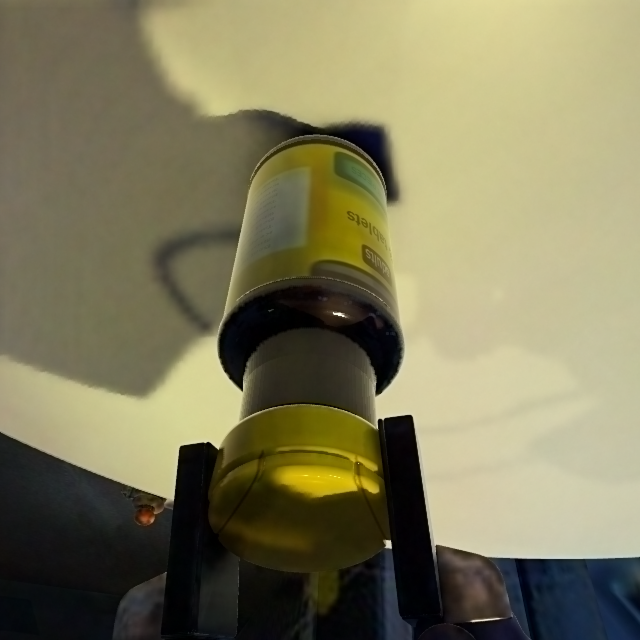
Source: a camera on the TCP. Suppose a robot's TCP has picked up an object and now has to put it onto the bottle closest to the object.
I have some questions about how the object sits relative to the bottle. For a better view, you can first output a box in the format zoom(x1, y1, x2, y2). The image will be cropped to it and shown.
zoom(190, 300, 480, 590)
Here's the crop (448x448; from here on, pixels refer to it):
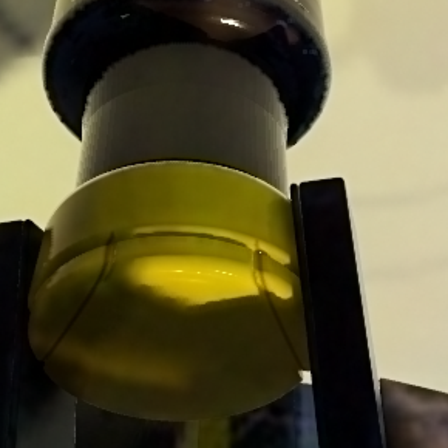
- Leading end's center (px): (178, 253)
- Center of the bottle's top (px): (180, 224)
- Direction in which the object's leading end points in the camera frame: [0.01, -0.62, 0.78]
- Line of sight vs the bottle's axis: 59 degrees
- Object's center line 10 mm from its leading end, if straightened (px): (175, 317)
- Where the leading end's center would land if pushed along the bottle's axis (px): (179, 231)

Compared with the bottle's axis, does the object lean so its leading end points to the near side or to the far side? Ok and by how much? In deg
Far side, 7 degrees

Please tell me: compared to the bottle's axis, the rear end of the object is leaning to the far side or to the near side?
Near side

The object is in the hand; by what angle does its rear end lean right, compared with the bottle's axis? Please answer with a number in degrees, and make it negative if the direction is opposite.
1

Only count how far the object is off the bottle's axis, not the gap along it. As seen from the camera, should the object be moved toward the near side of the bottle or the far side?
near

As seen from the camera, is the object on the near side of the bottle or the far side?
far
